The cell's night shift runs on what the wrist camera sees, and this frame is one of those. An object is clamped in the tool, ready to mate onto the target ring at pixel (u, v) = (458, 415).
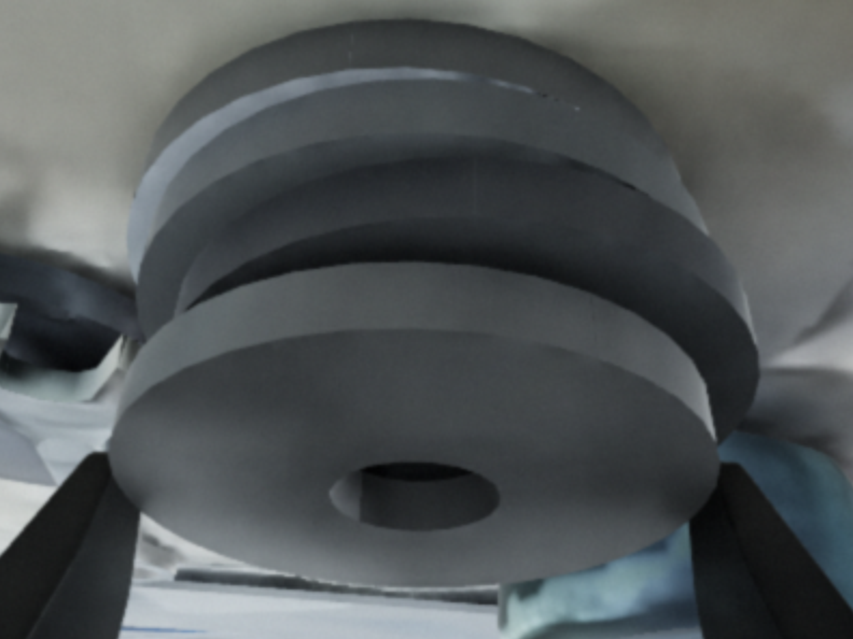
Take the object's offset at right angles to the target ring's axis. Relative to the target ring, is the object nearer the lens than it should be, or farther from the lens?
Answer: Farther
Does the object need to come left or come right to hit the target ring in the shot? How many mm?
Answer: Right, 5.4 mm
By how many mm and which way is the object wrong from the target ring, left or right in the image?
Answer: 5.4 mm left
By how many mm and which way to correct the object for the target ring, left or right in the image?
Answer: 5.4 mm right
